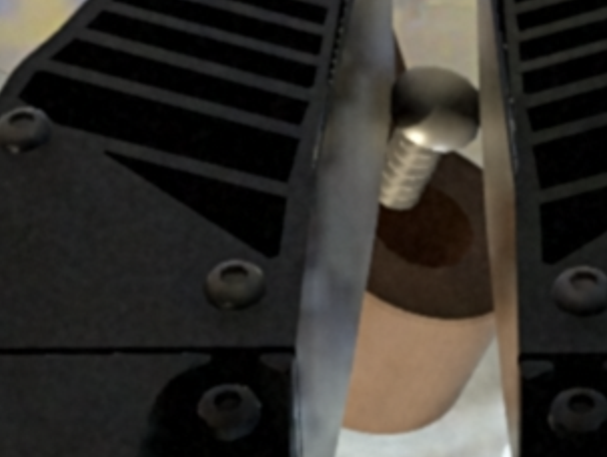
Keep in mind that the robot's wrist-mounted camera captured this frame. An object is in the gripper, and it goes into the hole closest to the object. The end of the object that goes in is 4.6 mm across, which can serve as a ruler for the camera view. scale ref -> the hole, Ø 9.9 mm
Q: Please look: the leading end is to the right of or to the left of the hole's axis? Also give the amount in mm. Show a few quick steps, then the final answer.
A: Leading end at (388, 201), hole at (421, 223)
Gap along the axis ≈ 2.1 mm
Pushed straight in, it lands at (379, 217)
Its miss has a component of 39.6 px to the left
Scale that way ≈ 11.45 px/mm
Offset = 39.6 / 11.45 = 3.5 mm
Answer: 3.5 mm left
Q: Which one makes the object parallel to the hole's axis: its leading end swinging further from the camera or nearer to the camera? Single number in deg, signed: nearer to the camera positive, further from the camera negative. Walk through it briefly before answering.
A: Leading end at (388, 201)
10 mm back along its center line: (424, 129)
If it were straight, that would be at (429, 124)
The difference has a component of 6.4 px nearer to the camera
At about 8.01 px/mm, that's 6.4 / 8.01 = 0.8 mm
Its rear end leans asin(0.8 / 10) = 5° that way, so its leading end points further from the camera
Answer: +5
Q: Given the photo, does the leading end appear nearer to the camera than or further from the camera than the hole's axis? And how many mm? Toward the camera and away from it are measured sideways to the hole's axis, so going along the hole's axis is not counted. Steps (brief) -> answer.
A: Leading end at (388, 201), hole at (421, 223)
Gap along the axis ≈ 2.1 mm
Pushed straight in, it lands at (379, 217)
Its miss has a component of 14.6 px nearer to the camera
Scale that way ≈ 8.1 px/mm
Offset = 14.6 / 8.1 = 1.8 mm
Answer: 1.8 mm nearer
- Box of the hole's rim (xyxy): [368, 179, 473, 268]
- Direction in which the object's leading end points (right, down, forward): [-0.35, 0.72, 0.60]
